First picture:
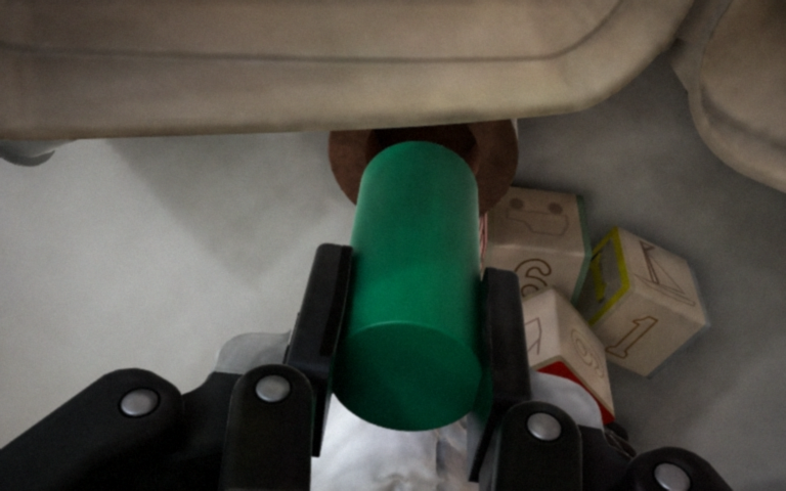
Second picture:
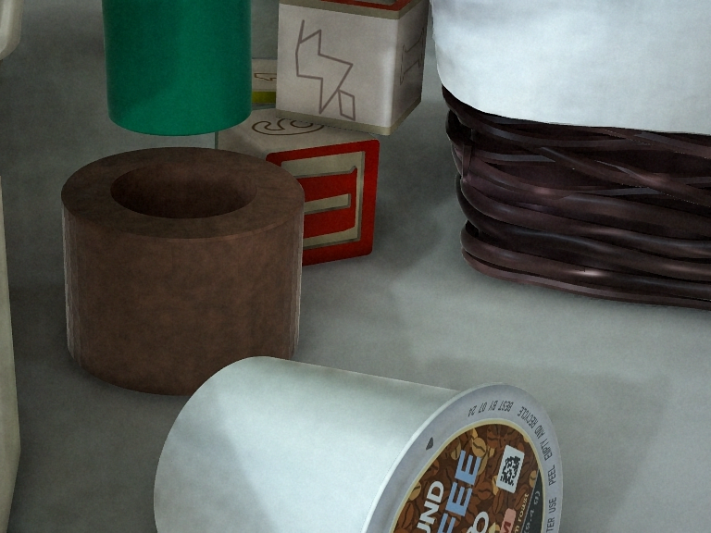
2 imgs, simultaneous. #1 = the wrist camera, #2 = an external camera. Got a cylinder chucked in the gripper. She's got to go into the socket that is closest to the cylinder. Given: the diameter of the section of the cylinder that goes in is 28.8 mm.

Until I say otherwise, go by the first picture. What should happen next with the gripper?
Shift the cylinder 0.0008 m away from the camera. Then push it straight in.
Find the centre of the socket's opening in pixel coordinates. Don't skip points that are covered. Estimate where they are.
(422, 157)
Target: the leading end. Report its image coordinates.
(418, 192)
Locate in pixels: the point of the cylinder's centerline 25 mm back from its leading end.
(413, 256)
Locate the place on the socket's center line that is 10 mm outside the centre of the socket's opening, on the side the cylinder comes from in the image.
(419, 179)
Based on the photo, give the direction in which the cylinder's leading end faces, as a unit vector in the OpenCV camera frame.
[0.07, -0.61, 0.79]
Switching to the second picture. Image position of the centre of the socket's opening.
(184, 189)
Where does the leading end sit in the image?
(180, 112)
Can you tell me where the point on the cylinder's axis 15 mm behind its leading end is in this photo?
(177, 38)
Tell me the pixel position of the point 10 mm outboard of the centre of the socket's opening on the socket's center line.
(184, 143)
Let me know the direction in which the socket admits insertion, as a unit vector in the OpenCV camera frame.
[-0.06, 0.90, 0.43]
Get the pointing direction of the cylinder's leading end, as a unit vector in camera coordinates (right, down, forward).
[-0.02, 0.90, 0.43]
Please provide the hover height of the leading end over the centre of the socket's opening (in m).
0.0165
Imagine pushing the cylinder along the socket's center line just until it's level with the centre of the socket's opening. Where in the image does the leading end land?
(180, 189)
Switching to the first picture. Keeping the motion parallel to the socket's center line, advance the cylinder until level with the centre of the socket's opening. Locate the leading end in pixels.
(423, 155)
